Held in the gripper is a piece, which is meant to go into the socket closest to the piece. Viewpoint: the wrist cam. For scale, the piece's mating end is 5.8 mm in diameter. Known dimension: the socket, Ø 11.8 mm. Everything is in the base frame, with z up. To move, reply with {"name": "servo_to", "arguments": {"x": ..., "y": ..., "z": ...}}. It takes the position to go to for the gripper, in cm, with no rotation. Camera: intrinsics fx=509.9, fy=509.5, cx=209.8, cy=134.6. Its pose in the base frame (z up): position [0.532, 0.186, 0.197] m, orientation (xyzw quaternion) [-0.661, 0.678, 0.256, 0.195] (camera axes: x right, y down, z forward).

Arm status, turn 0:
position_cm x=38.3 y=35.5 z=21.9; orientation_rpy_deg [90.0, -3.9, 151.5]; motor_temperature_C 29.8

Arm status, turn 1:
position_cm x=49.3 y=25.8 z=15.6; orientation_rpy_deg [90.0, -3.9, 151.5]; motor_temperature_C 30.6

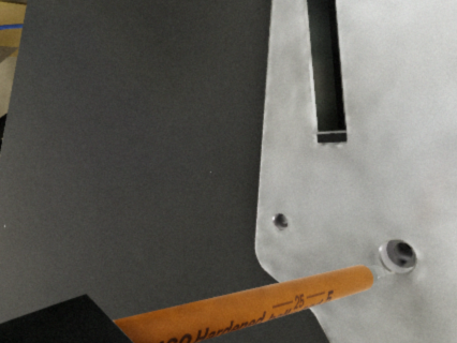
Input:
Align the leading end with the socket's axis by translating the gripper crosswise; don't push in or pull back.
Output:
{"name": "servo_to", "arguments": {"x": 49.3, "y": 25.8, "z": 15.6}}
